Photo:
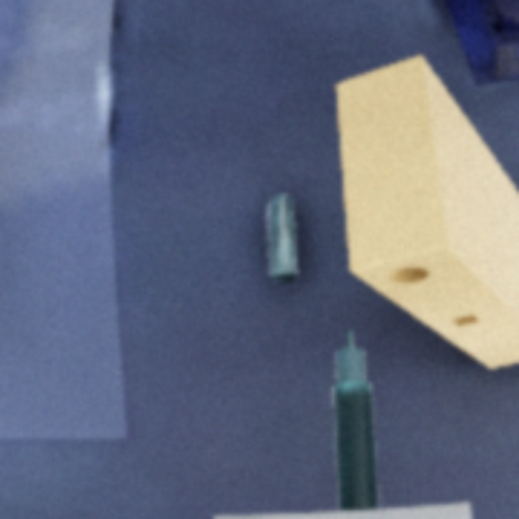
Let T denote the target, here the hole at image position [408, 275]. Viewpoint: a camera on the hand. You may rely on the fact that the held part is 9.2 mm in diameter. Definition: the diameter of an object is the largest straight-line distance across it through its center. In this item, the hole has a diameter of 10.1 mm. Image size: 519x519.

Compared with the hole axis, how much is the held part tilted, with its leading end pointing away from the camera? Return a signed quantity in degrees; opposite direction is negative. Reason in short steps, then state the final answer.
If it were straight, the held part would be seen about 72° from end-on
It's seen about 73° from end-on
Its back end leans 73 - 72 = 1° away from the camera, so its leading end points toward the camera
Answer: -1

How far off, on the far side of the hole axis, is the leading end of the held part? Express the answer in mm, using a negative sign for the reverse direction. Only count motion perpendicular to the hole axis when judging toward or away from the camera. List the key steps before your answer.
Leading end at (348, 329), hole at (408, 275)
Gap along the axis ≈ 13.1 mm
Pushed straight in, it lands at (344, 278)
Its miss has a component of 2.3 px toward the camera
Scale that way ≈ 1.51 px/mm
Offset = 2.3 / 1.51 = 1.5 mm
Answer: -1.5

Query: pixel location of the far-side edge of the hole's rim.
(408, 282)

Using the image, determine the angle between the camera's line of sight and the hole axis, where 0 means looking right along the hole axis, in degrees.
68°

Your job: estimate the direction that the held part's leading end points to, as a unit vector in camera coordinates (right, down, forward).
[-0.07, -0.90, 0.42]

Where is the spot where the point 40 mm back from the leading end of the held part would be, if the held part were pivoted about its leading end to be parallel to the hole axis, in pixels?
(361, 495)
